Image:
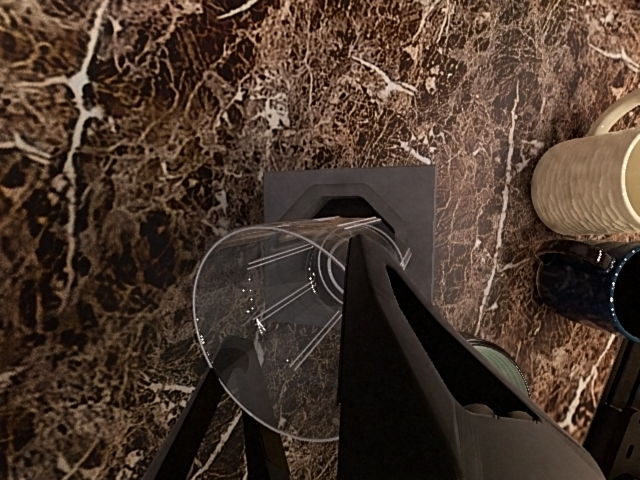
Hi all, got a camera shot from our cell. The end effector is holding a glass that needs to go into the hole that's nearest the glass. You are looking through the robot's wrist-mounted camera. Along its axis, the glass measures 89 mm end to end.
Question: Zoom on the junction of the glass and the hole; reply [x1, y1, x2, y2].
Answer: [230, 100, 550, 420]
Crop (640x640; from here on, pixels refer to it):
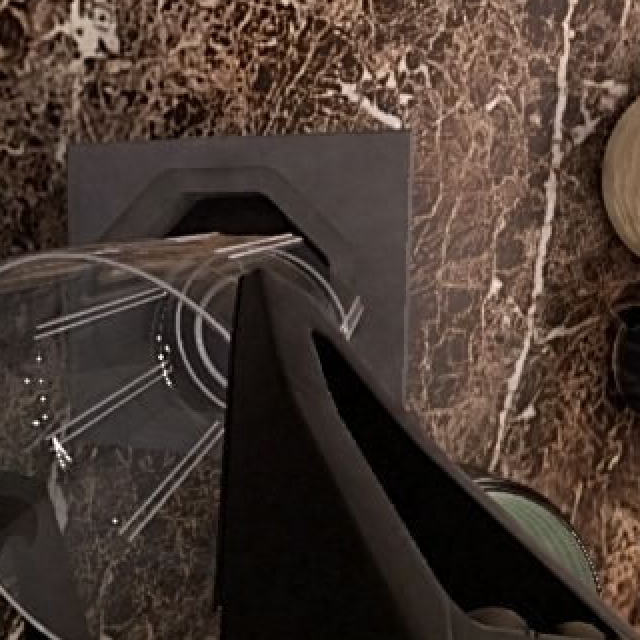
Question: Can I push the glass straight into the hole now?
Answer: Not yet. Swing the glass's back end 9° right and 8° up in the image, pivoting on its leading end. Move the glass 15.7 mm left and 8.1 mm up in the image. Then guide it straight in.
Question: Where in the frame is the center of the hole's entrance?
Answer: (215, 304)
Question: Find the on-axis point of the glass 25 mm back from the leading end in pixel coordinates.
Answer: (225, 362)
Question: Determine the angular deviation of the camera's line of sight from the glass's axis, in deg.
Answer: 27°
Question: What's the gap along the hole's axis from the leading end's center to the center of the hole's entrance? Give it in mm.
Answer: 8.4 mm
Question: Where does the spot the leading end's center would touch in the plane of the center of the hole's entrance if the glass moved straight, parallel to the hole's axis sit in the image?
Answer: (262, 331)
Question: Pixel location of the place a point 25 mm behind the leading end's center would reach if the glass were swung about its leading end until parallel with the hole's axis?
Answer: (240, 351)
